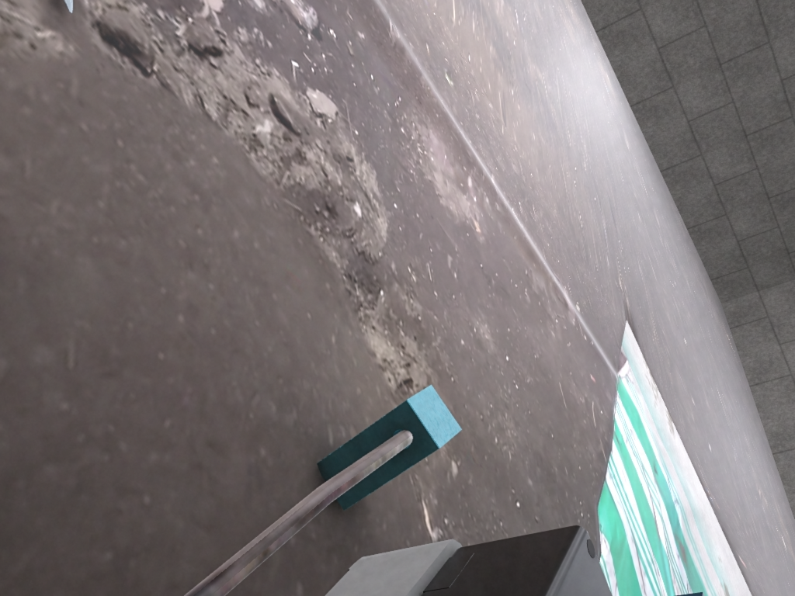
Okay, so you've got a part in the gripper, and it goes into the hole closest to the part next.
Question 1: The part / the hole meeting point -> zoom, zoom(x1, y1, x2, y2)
zoom(370, 380, 470, 480)
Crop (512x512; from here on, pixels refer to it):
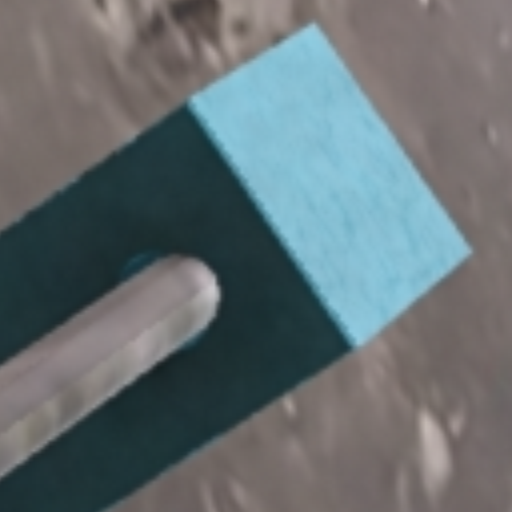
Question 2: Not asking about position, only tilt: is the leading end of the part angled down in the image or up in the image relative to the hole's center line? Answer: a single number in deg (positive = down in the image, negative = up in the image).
-1
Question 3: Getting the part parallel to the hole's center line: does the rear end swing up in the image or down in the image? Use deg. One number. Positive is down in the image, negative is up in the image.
-1
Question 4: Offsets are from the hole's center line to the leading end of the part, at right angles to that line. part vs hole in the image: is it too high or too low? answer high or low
high
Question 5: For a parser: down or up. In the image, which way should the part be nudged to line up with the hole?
down
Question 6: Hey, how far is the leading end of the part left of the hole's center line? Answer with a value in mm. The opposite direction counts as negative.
-6.0
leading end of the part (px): [191, 286]
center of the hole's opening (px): [163, 301]
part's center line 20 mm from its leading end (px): [101, 353]
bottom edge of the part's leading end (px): [191, 321]
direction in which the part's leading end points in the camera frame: [0.41, -0.13, 0.90]
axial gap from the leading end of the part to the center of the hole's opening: 7.0 mm
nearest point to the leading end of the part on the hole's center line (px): [133, 322]
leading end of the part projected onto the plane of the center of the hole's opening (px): [220, 265]
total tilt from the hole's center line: 1°
